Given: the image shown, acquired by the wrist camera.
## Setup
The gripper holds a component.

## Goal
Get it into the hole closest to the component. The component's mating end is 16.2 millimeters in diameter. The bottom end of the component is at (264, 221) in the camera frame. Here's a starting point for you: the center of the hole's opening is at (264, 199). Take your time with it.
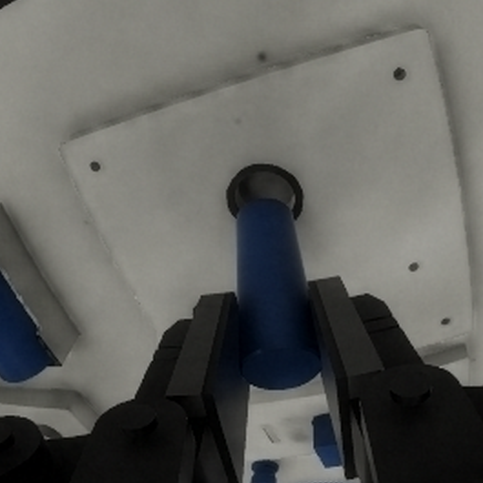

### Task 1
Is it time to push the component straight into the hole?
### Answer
No. Swing the component's rear end 9° to the left and 5° toward the viewer, pivoting on its leading end. Shift the component 1 mm to the left and 5 mm toward the viewer. Then push it straight in.
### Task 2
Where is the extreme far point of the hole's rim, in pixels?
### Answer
(260, 224)
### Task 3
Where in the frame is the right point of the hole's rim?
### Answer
(294, 203)
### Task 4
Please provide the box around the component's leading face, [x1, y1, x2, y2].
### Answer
[235, 196, 293, 243]
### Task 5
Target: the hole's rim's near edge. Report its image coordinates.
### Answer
(268, 171)
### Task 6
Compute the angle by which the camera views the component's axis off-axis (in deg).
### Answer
37°
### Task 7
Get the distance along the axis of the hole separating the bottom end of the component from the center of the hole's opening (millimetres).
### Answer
4 mm
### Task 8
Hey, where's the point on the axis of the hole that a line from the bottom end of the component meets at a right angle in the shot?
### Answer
(263, 206)
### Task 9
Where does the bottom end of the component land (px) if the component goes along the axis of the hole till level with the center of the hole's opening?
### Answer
(265, 213)
